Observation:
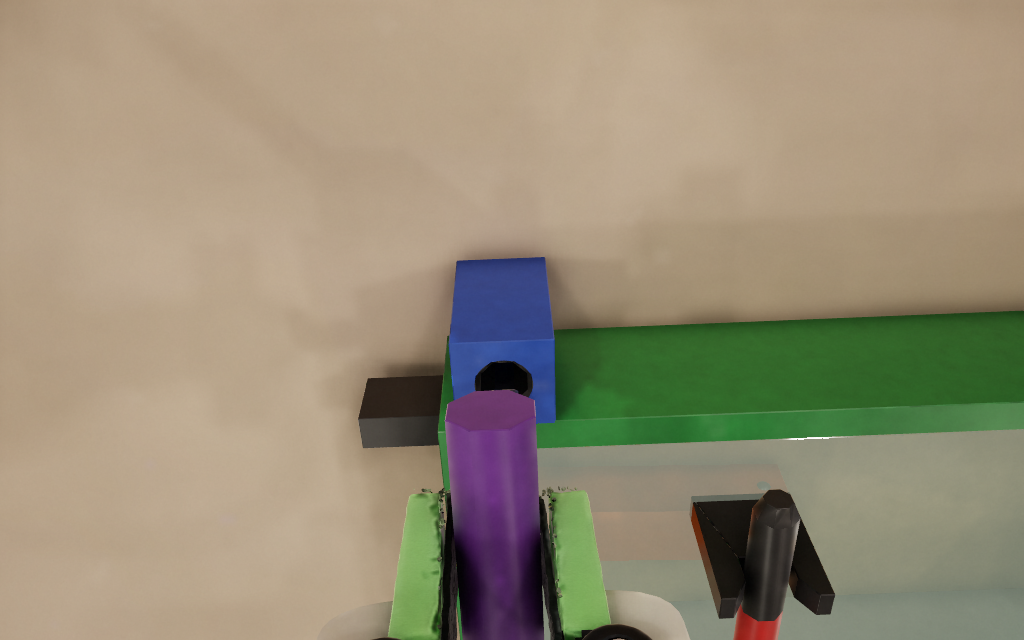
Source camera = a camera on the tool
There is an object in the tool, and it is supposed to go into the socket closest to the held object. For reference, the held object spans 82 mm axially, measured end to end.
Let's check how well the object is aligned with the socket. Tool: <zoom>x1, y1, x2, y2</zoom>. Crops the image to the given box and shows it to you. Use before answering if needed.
<zoom>410, 330, 580, 500</zoom>
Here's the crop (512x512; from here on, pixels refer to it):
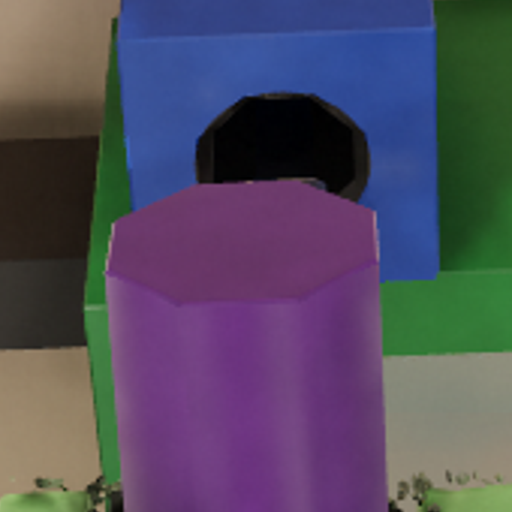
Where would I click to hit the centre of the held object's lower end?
(282, 209)
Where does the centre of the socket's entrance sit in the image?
(282, 165)
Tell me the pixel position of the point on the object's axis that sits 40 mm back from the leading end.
(278, 446)
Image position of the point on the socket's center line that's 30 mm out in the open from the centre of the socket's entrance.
(285, 383)
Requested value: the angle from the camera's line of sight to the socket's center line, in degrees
35°
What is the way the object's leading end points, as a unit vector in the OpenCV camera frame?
[0.00, -0.34, 0.94]
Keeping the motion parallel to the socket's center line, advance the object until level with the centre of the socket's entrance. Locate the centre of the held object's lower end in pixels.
(282, 179)
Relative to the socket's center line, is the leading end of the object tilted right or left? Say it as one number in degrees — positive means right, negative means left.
1
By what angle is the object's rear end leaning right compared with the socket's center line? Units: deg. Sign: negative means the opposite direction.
-1
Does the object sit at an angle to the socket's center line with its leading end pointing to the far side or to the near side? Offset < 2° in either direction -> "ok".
far side
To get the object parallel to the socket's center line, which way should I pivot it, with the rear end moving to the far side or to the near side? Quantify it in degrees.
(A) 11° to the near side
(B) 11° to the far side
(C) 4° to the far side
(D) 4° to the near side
B
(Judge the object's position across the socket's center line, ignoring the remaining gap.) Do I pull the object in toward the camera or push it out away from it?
Pull it in toward the camera, 1.6 mm.
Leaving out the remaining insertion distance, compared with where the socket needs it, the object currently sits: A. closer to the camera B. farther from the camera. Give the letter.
B
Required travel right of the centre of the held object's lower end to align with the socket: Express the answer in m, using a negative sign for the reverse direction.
0.0001
